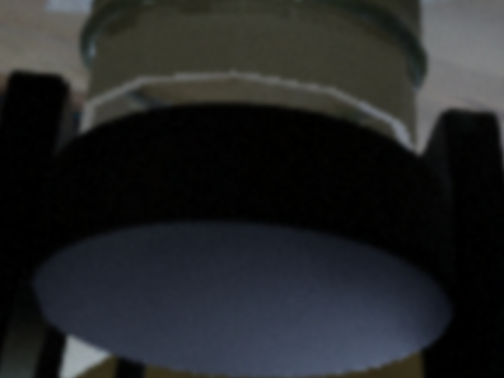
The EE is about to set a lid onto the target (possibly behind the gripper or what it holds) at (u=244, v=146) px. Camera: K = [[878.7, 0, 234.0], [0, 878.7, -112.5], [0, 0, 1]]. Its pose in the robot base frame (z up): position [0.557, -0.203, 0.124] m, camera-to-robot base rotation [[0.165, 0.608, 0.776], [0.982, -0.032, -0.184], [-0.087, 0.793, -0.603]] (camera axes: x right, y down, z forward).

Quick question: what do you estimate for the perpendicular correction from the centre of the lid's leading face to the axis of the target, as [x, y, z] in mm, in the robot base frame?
[-0.3, -0.5, 0.0]

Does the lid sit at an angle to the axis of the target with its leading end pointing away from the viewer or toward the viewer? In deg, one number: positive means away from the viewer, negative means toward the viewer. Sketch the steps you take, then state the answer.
Leading end at [244, 204]
10 mm back along its center line: [240, 284]
If it were straight, that would be at [237, 288]
The difference has a component of 2.9 px toward the viewer
At about 2.03 px/mm, that's 2.9 / 2.03 = 1.4 mm
Its tail end leans asin(1.4 / 10) = 8° that way, so its leading end points away from the viewer
So: 8

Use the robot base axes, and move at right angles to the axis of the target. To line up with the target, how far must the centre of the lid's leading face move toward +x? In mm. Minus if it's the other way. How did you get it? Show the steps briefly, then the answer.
Move to the right ≈ -0.6 mm, along [0.18, 0.98, 0.00]
Move away from the viewer ≈ -0.2 mm, along [0.98, -0.18, 0.00]
x: -0.6 × 0.18 + -0.2 × 0.98 = -0.3 mm
So: -0.3

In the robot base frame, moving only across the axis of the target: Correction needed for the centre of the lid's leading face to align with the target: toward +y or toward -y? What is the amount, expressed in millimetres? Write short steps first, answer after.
Move to the right ≈ -0.6 mm, along [0.18, 0.98, 0.00]
Move away from the viewer ≈ -0.2 mm, along [0.98, -0.18, 0.00]
y: -0.6 × 0.98 + -0.2 × -0.18 = -0.6 mm
So: -y, 0.6 mm

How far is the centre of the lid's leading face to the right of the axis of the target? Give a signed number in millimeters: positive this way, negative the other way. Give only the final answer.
0.6

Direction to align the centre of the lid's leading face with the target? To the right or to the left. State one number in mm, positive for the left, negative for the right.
0.6

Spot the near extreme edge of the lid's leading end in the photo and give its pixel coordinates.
[253, 95]

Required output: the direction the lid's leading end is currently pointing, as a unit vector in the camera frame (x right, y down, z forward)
[0.06, -0.70, 0.71]

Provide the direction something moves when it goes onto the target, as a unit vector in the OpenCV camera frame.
[0.09, -0.79, 0.60]

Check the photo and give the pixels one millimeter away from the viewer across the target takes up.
2.8

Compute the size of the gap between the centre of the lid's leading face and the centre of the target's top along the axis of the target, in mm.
7.5 mm

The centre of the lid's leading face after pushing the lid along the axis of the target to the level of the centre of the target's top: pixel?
[249, 147]

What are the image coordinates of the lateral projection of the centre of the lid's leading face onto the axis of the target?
[240, 203]

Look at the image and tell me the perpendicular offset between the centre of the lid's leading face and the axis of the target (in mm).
0.6 mm
